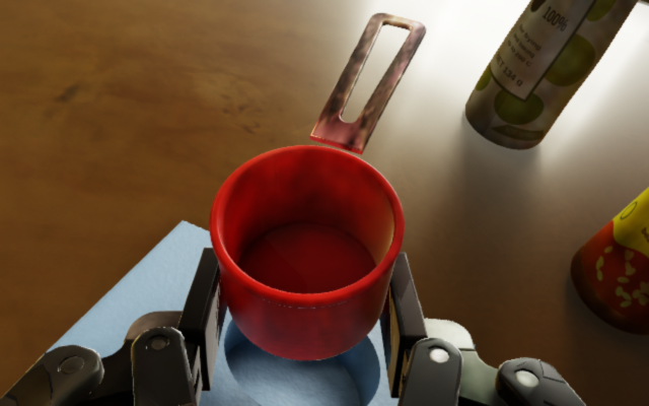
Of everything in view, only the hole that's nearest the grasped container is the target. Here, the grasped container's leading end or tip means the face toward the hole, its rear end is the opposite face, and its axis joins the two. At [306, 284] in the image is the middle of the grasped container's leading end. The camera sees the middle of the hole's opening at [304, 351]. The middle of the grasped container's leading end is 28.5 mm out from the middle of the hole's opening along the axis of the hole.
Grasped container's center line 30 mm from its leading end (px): [307, 228]
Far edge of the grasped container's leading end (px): [325, 222]
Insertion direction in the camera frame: [-0.28, 0.81, 0.51]
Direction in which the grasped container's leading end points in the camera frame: [-0.04, 0.61, 0.79]
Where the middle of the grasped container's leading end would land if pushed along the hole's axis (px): [283, 346]
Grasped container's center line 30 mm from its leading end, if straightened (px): [334, 206]
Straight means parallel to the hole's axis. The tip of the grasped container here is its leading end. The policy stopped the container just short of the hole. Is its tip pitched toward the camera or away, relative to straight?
Its tip is pitched away from the camera.
